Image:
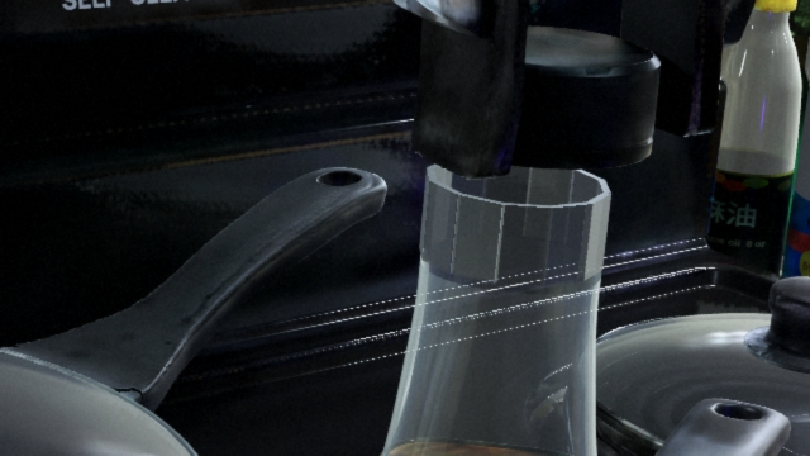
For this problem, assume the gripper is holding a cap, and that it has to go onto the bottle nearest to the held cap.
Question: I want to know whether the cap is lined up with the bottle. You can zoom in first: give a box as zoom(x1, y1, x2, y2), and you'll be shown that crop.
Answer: zoom(320, 0, 710, 390)
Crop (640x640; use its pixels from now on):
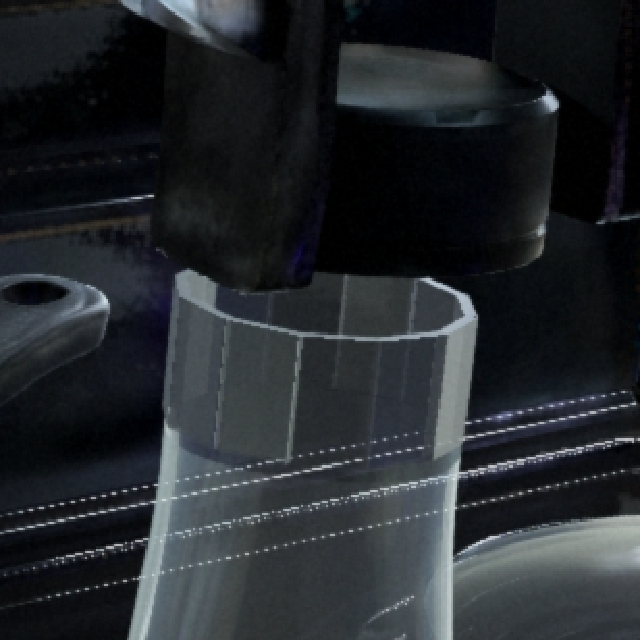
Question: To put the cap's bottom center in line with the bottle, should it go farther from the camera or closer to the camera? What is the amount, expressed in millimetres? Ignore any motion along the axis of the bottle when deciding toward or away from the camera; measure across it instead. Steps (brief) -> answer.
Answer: Bottom at (364, 243), bottle at (325, 295)
Gap along the axis ≈ 5.9 mm
Pushed straight on, it lands at (359, 293)
Its miss has a component of 6.1 px farther from the camera
Scale that way ≈ 2.34 px/mm
Offset = 6.1 / 2.34 = 2.6 mm
Answer: 2.6 mm closer
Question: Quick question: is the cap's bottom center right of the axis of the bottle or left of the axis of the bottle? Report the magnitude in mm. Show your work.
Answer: Bottom at (364, 243), bottle at (325, 295)
Gap along the axis ≈ 5.9 mm
Pushed straight on, it lands at (359, 293)
Its miss has a component of 32.6 px right
Scale that way ≈ 8.84 px/mm
Offset = 32.6 / 8.84 = 3.7 mm
Answer: 3.7 mm right
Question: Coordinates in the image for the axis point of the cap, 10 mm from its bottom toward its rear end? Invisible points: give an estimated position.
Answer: (372, 157)
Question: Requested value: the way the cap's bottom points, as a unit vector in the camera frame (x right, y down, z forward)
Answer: [-0.07, 0.95, 0.29]
